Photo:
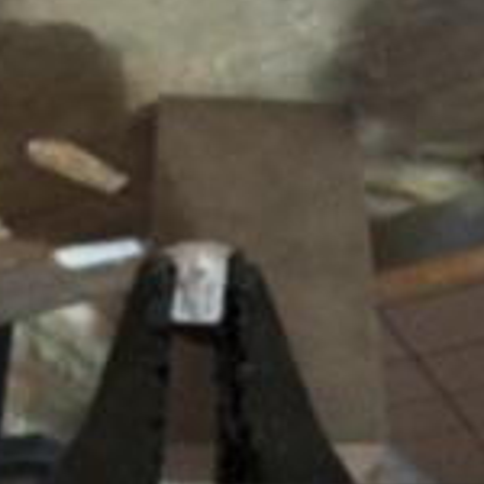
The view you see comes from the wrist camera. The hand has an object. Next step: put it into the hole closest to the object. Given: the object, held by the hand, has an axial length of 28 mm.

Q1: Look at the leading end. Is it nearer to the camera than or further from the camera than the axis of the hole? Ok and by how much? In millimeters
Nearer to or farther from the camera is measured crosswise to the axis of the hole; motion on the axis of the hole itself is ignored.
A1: 9 mm nearer
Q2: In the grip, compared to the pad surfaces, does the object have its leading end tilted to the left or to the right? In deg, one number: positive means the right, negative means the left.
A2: 2
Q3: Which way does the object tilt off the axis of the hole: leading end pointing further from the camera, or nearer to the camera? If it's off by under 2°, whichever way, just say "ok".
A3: further
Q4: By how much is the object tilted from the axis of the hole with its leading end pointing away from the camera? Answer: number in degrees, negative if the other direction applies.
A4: 5
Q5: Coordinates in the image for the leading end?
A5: [193, 319]
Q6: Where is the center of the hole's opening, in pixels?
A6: [204, 334]
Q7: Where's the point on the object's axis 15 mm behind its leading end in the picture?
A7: [197, 283]
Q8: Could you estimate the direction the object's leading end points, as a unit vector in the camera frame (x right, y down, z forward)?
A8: [0.00, 0.46, 0.89]
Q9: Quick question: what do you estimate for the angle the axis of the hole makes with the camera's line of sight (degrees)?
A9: 26
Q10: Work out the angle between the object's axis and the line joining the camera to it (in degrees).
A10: 22
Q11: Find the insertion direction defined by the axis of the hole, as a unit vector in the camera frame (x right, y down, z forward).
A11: [-0.01, 0.53, 0.84]
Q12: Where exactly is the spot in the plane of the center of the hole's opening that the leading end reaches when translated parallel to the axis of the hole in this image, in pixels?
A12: [187, 375]
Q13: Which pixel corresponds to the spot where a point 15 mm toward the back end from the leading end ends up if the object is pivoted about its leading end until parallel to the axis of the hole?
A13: [197, 275]
